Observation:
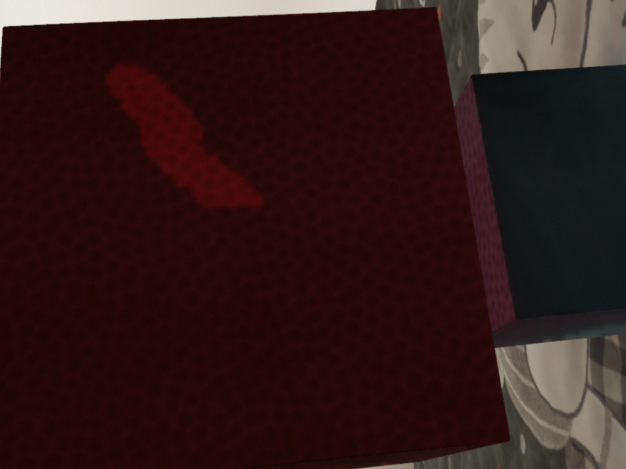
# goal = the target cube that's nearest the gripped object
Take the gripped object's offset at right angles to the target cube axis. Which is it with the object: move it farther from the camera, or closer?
Move it closer to the camera, 11.9 mm.
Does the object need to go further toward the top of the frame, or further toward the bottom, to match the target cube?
Further toward the top
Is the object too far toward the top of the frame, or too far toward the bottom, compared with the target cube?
Too far toward the bottom
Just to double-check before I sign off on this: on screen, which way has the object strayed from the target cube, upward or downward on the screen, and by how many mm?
Downward, 10.3 mm
